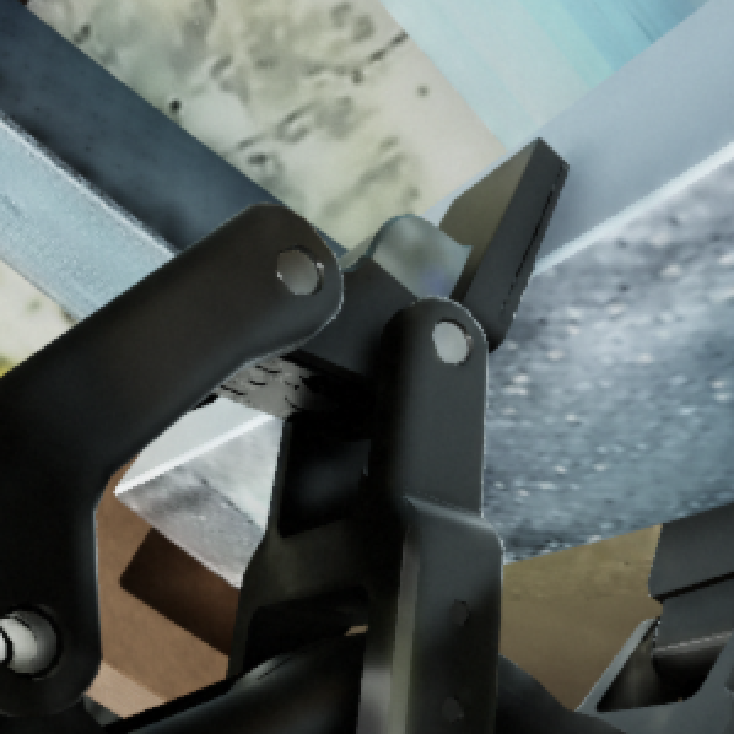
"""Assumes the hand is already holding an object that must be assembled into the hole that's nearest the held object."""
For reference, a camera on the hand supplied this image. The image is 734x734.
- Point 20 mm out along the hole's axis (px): (262, 552)
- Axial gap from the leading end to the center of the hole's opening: 26 mm
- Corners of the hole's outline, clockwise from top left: (196, 454), (338, 550), (274, 684), (115, 584)
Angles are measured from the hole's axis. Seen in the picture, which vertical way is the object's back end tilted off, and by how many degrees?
Down, 6.9°
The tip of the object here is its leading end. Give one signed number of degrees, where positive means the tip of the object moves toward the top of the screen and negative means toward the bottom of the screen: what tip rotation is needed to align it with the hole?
-6.9
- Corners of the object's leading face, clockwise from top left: (207, 361), (345, 474), (268, 612), (111, 493)
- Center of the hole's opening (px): (233, 568)
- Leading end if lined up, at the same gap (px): (270, 547)
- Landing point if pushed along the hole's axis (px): (201, 510)
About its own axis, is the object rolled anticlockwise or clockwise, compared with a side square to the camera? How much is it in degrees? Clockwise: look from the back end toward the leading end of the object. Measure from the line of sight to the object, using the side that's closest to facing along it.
Anticlockwise, 31.8 deg
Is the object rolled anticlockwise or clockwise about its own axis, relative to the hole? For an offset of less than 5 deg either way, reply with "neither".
neither
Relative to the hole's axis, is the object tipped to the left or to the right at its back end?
Right
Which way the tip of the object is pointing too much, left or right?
It points too much to the left.
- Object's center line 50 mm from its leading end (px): (330, 446)
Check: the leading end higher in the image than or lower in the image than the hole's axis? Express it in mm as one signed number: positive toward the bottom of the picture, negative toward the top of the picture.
-16
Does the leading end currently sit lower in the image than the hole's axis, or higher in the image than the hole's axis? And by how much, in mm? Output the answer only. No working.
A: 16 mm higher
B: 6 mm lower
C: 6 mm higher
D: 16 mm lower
A
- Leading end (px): (235, 485)
